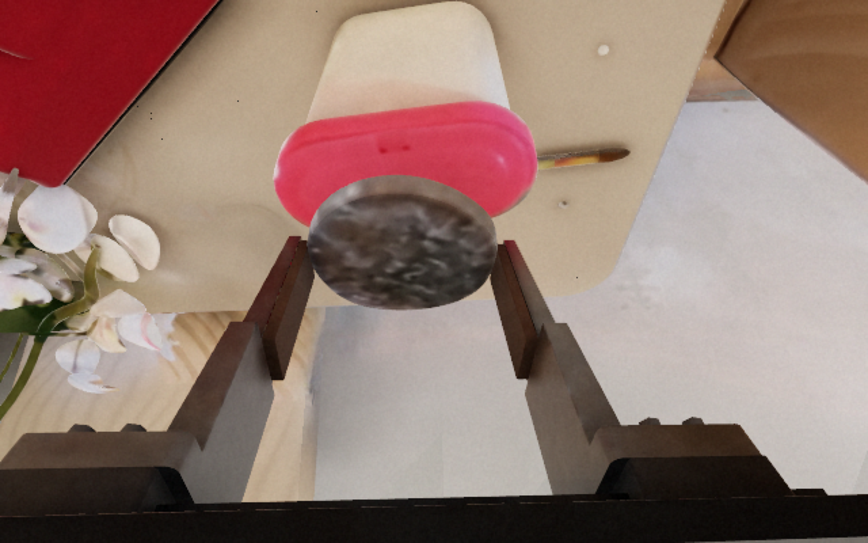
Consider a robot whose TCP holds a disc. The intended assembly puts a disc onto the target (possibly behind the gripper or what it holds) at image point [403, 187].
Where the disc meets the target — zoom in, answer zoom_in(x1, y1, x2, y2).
zoom_in(50, 0, 560, 510)
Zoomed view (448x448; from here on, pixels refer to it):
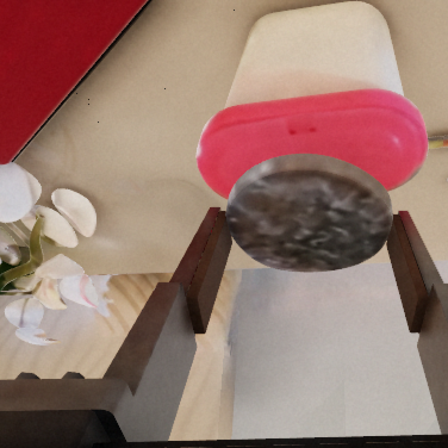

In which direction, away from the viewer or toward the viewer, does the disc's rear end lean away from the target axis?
Away

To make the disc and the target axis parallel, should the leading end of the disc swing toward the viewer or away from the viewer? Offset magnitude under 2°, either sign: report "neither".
Away

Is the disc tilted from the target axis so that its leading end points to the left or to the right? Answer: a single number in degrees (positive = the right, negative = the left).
-1

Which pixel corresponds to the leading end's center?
(309, 215)

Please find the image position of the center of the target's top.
(310, 164)

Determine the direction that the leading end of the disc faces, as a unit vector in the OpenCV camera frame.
[-0.02, -0.83, 0.56]

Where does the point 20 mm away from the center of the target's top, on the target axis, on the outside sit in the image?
(308, 197)

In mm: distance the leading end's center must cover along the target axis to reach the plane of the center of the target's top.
29.9 mm

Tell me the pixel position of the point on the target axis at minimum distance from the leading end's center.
(307, 215)

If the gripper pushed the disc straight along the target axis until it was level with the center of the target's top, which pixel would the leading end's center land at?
(311, 164)
